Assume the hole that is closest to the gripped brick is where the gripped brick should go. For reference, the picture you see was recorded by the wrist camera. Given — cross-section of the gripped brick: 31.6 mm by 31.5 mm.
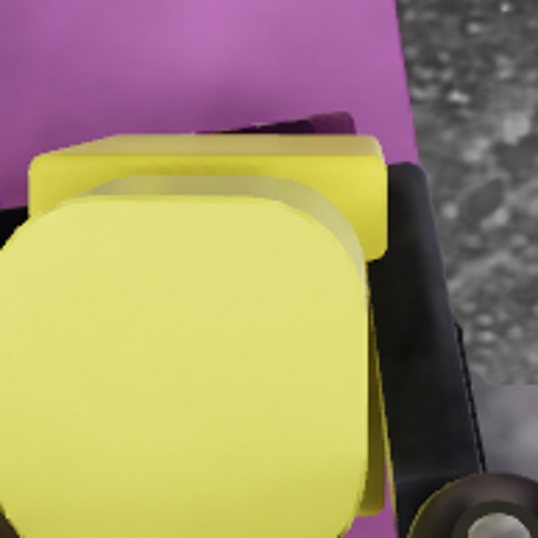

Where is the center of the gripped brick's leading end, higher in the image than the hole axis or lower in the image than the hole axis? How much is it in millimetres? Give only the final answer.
1 mm higher
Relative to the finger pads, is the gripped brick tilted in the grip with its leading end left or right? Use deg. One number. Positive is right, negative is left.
1
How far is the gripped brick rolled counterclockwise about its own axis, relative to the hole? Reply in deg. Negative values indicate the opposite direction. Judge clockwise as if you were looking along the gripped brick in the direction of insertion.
-8
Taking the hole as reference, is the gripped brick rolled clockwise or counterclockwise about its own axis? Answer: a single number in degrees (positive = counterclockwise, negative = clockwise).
-8
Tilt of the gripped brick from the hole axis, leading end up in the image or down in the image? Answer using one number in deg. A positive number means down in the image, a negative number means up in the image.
-4
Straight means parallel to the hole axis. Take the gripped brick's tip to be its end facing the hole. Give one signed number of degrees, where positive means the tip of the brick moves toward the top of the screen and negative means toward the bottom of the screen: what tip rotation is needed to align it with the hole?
-4
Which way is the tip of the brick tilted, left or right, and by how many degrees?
Right, 12 degrees
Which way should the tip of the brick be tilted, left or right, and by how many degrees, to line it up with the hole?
Left, 12 degrees
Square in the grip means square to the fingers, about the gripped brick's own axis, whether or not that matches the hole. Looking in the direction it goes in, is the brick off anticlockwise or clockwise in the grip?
clockwise
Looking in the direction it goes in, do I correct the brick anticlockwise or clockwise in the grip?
anticlockwise
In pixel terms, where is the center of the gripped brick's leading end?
(241, 272)
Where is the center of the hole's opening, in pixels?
(233, 271)
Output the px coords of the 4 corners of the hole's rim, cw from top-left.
(70, 150), (352, 109), (395, 391), (112, 437)
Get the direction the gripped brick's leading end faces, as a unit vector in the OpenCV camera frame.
[0.14, -0.04, 0.99]
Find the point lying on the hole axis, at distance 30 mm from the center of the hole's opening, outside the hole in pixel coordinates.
(266, 295)
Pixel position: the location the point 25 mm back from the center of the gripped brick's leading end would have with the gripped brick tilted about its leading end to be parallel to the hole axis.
(271, 291)
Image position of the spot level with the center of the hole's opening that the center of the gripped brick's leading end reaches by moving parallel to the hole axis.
(234, 267)
